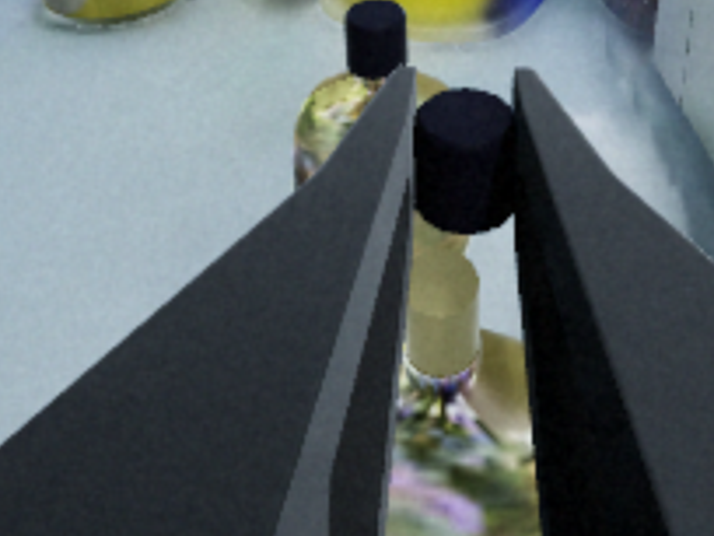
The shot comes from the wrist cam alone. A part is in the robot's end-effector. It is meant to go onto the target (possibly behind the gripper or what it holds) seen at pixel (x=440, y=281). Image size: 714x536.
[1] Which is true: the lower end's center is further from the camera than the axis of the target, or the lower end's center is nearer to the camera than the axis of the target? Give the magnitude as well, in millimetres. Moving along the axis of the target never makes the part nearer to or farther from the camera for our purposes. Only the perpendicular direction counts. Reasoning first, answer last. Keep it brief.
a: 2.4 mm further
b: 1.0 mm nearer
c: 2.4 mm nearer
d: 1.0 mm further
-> Lower end at [465, 199], target at [440, 281]
Gap along the axis ≈ 12.7 mm
Pushed straight on, it lands at [466, 266]
Its miss has a component of 13.9 px further from the camera
Scale that way ≈ 5.78 px/mm
Offset = 13.9 / 5.78 = 2.4 mm
Answer: a
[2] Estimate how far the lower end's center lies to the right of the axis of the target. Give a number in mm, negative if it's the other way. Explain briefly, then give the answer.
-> Lower end at [465, 199], target at [440, 281]
Gap along the axis ≈ 12.7 mm
Pushed straight on, it lands at [466, 266]
Its miss has a component of 26.4 px to the right
Scale that way ≈ 6.74 px/mm
Offset = 26.4 / 6.74 = 3.9 mm
Answer: +3.9
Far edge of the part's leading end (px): [463, 165]
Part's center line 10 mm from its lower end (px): [465, 138]
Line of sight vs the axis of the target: 41°
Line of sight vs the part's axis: 51°
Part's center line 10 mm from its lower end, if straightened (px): [464, 142]
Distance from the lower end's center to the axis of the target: 4.6 mm
